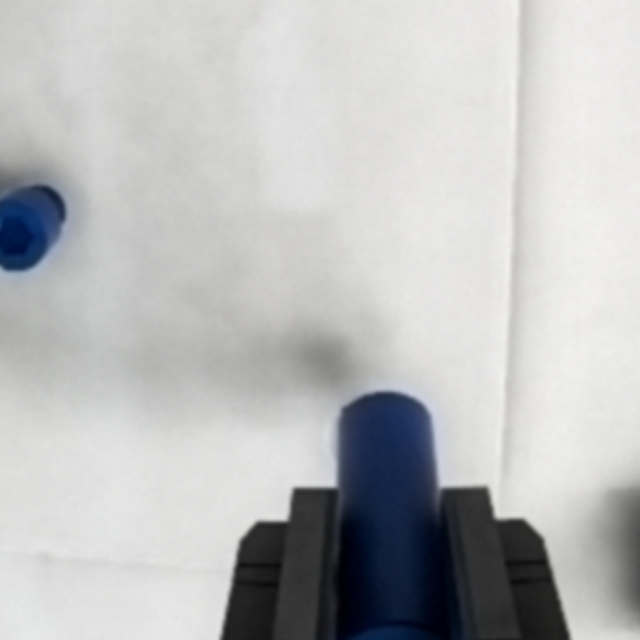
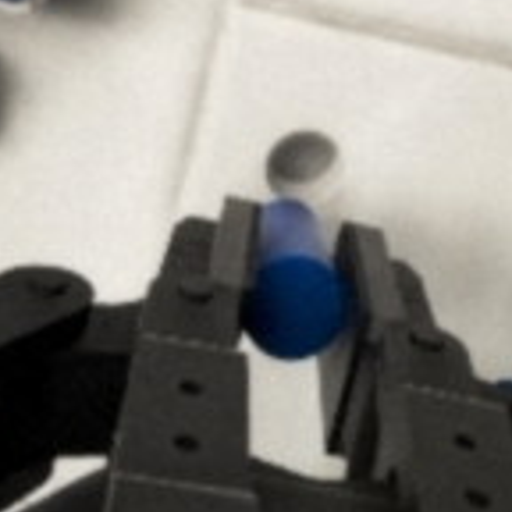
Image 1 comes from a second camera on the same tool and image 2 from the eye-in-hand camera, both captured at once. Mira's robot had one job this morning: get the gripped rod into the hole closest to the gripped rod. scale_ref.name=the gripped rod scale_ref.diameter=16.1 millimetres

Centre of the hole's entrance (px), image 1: (372, 439)
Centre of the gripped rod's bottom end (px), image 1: (385, 426)
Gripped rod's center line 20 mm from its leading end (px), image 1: (388, 510)
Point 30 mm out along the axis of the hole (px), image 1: (363, 533)
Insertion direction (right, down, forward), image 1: [0.06, -0.27, 0.96]
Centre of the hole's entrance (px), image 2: (304, 168)
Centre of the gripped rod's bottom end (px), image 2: (283, 238)
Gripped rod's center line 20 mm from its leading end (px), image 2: (286, 262)
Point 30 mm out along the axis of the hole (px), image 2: (316, 224)
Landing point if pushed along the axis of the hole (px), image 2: (280, 212)
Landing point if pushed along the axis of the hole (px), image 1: (387, 389)

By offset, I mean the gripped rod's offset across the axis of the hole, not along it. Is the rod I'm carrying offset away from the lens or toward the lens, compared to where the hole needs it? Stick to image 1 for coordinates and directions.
It's offset toward the lens.

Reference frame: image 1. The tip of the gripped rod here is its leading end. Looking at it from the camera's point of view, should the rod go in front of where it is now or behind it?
behind

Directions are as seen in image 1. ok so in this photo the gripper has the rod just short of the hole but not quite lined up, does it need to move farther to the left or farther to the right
farther to the left

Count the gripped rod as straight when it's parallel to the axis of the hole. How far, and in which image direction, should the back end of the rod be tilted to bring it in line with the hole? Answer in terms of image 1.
4.4° to the left

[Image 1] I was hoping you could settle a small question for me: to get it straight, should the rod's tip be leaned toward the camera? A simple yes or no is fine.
No

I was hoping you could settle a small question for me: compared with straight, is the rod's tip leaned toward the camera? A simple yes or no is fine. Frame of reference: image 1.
Yes
